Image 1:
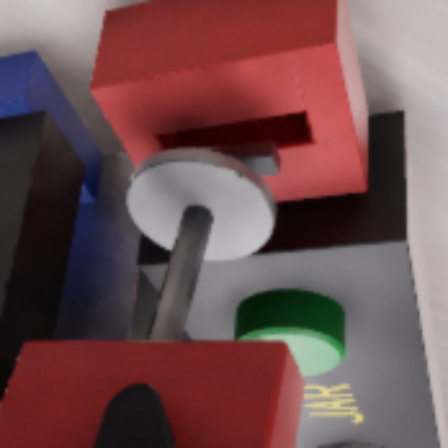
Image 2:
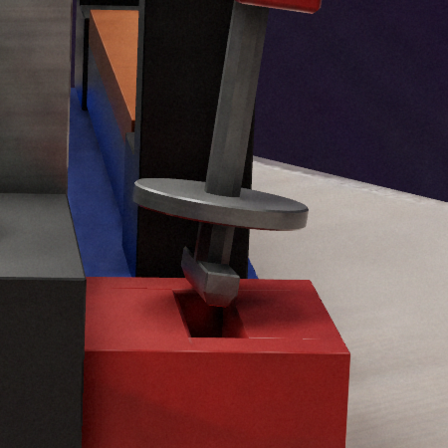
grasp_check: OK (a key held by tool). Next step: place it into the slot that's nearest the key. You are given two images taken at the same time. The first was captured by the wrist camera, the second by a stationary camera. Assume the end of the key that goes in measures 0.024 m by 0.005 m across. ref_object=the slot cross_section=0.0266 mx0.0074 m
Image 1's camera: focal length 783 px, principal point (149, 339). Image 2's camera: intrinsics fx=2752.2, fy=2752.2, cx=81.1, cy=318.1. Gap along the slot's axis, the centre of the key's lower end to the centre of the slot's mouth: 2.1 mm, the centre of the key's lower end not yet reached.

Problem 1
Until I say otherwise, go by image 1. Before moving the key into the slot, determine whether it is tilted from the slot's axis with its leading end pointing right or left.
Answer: Right
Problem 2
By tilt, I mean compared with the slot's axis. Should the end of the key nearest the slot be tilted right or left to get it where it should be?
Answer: left
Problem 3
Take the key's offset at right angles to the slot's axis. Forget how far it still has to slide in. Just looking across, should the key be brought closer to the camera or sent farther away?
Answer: closer
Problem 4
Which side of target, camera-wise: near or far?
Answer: Far.
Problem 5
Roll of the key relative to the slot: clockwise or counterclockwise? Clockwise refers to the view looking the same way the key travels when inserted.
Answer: Counterclockwise
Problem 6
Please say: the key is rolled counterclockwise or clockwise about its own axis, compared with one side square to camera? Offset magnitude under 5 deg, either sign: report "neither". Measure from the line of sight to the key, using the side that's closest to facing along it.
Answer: Counterclockwise
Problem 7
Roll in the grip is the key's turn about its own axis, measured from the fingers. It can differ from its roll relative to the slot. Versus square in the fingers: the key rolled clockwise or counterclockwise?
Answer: Clockwise
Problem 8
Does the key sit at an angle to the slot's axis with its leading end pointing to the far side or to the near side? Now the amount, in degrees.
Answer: 5 deg to the far side
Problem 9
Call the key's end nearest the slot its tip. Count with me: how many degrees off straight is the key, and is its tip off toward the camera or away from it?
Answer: 5 degrees, away from the camera.
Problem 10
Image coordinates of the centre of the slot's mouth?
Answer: (234, 139)
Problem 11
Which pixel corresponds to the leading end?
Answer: (216, 151)
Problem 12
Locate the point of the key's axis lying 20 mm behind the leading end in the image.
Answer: (192, 237)
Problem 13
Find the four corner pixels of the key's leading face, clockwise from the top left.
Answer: (153, 149), (275, 135), (282, 154), (162, 167)
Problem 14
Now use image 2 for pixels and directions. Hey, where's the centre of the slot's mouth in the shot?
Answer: (209, 312)
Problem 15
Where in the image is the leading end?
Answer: (206, 293)
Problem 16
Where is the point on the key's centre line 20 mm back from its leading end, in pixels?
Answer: (227, 160)
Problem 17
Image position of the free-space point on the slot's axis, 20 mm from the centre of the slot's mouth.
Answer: (214, 179)
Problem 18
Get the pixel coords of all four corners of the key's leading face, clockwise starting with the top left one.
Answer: (180, 278), (209, 282), (233, 309), (202, 305)
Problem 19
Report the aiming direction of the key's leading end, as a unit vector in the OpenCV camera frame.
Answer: [-0.15, 0.98, 0.17]
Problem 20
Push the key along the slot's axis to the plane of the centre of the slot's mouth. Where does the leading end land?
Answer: (205, 306)
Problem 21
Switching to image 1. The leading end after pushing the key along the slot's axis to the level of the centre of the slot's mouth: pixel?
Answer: (217, 142)
